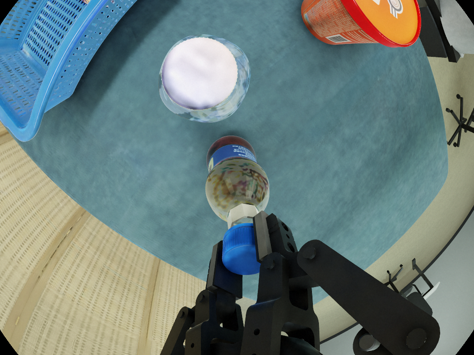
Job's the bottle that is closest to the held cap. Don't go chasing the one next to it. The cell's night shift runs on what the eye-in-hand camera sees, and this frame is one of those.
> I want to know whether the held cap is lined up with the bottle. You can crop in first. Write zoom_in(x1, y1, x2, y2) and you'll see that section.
zoom_in(190, 170, 290, 270)
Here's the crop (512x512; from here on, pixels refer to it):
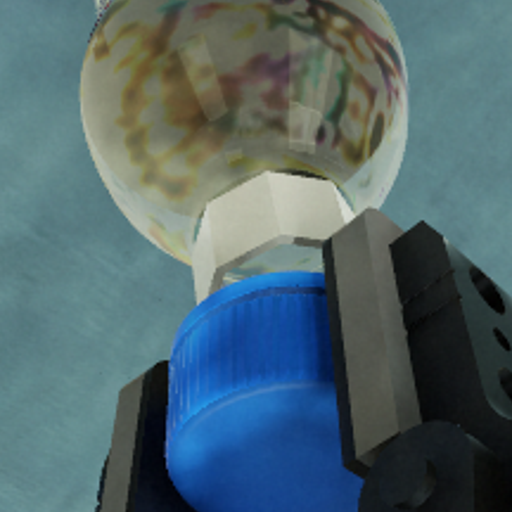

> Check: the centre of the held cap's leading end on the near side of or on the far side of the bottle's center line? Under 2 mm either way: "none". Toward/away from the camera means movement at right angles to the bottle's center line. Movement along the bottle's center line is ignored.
none

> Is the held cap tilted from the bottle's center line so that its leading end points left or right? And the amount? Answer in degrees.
Right, 6 degrees

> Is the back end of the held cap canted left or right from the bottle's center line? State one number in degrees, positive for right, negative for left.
-6

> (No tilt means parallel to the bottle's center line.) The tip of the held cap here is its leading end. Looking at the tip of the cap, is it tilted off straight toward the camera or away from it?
Away

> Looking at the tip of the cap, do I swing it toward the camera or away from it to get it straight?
Toward
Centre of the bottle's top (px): (291, 306)
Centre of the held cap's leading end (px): (291, 362)
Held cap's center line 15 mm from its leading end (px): (295, 450)
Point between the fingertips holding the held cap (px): (294, 372)
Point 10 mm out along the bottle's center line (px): (302, 357)
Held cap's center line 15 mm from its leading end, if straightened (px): (310, 450)
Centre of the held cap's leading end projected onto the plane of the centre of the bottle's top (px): (279, 305)
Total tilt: 7 degrees
